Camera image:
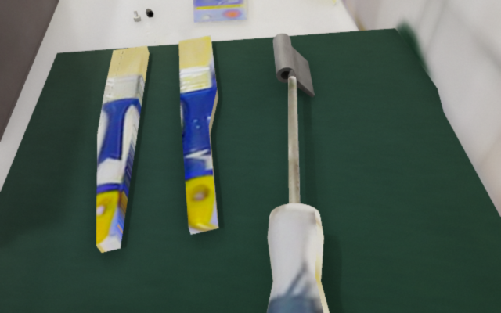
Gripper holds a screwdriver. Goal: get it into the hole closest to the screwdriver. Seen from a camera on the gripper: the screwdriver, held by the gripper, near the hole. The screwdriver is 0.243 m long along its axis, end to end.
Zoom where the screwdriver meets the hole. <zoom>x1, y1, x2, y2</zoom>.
<zoom>260, 20, 360, 120</zoom>
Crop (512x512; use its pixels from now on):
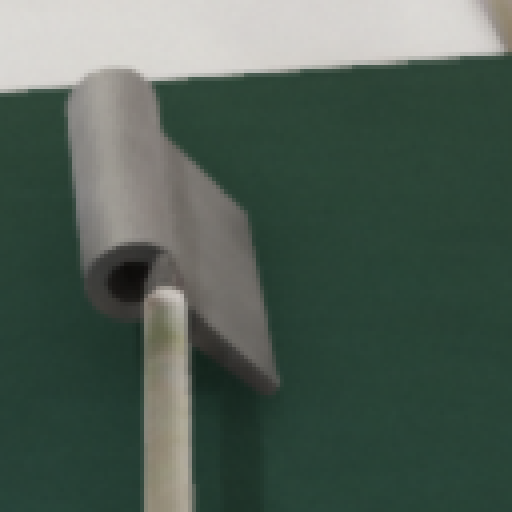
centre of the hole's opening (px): (133, 282)
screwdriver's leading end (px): (164, 258)
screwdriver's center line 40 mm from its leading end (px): (171, 458)
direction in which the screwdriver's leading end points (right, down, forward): [0.05, -0.78, 0.63]
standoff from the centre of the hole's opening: 3 mm
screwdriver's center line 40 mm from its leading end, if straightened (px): (192, 456)
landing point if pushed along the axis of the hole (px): (162, 246)
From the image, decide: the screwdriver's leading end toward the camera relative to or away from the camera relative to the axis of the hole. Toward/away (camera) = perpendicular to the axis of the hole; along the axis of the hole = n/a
toward
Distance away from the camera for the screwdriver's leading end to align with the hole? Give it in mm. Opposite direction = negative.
+5
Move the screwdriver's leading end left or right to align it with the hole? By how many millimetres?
left, 5 mm
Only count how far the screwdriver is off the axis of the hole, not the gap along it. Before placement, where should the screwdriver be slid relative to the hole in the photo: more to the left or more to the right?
It should be slid more to the left.
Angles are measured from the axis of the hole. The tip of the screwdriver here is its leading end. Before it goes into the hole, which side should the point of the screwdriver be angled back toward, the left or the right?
It should be angled back toward the left.
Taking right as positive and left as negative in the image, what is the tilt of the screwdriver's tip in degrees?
3.7°
